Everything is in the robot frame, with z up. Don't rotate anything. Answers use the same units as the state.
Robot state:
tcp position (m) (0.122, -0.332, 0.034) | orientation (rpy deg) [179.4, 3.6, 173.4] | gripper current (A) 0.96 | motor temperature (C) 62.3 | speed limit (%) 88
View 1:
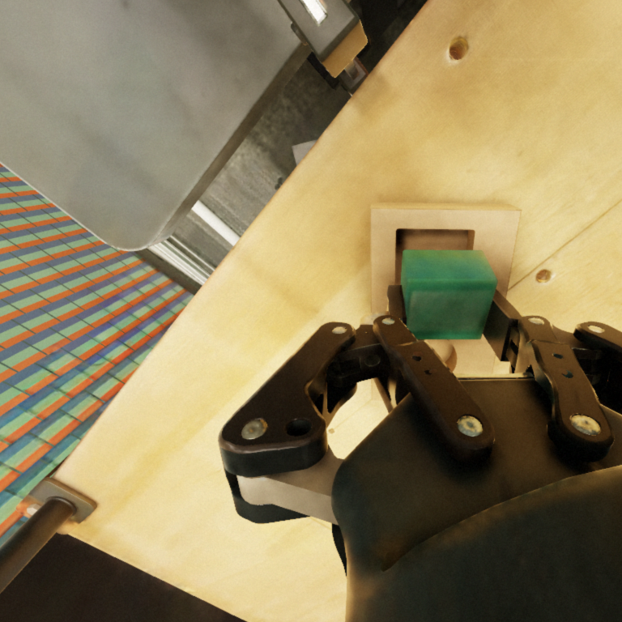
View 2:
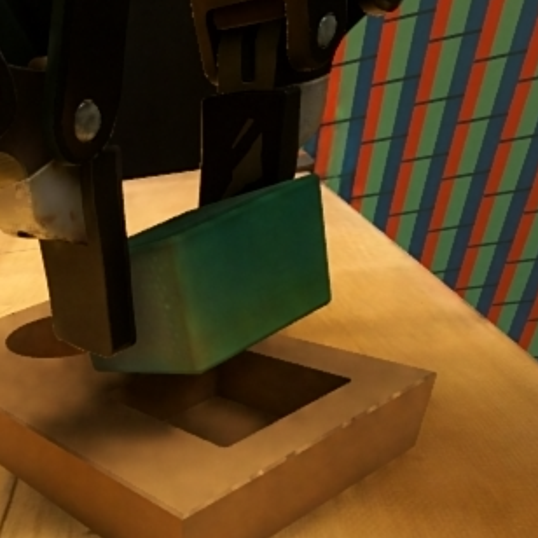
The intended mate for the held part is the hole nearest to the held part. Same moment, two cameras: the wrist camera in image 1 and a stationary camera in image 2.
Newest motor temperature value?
62.3 C

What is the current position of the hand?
(0.122, -0.332, 0.034)
